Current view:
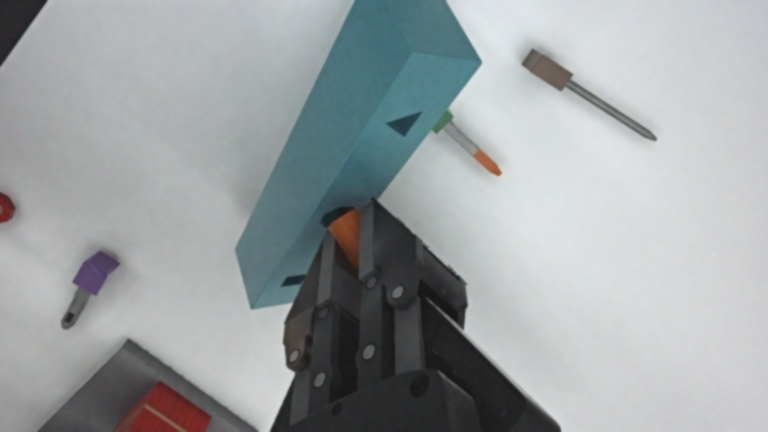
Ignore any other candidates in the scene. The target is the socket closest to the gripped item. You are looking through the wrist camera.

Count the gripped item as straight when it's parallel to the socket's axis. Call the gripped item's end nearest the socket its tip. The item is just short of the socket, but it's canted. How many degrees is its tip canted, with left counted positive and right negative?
+11.7°
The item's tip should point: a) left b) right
b
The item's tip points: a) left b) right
a
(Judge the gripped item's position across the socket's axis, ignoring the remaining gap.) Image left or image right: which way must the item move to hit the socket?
Image left
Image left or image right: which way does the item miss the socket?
Image right
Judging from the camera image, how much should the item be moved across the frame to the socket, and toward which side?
2 mm toward the left
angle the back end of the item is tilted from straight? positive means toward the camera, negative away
-19.2°
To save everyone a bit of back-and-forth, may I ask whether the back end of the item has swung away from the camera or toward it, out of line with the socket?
Away
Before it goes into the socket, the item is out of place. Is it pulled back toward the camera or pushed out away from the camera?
Pulled back
